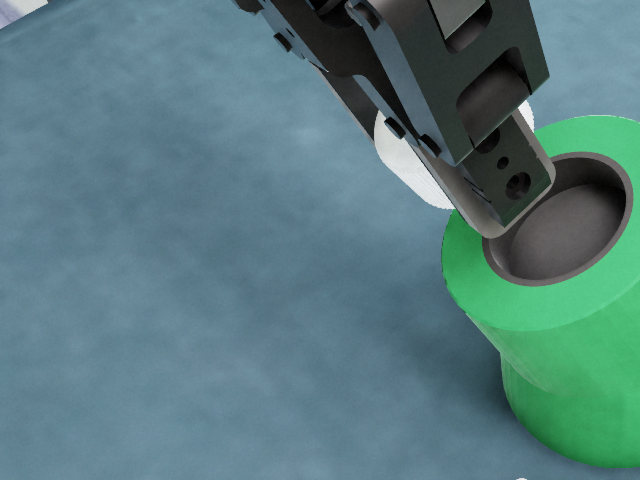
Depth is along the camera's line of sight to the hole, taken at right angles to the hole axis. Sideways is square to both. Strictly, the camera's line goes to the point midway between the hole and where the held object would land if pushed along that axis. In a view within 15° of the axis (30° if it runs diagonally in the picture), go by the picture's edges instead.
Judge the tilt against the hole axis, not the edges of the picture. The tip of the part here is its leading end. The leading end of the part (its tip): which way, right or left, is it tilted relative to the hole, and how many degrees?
Right, 6°

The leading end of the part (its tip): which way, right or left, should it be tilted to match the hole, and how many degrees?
Left, 6°

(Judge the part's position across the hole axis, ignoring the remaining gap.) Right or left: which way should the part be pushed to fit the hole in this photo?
It should be pushed to the right.

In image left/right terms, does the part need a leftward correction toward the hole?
No

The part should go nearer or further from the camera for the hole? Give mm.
Nearer, 12.5 mm.

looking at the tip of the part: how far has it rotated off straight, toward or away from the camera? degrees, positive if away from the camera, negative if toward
+3°
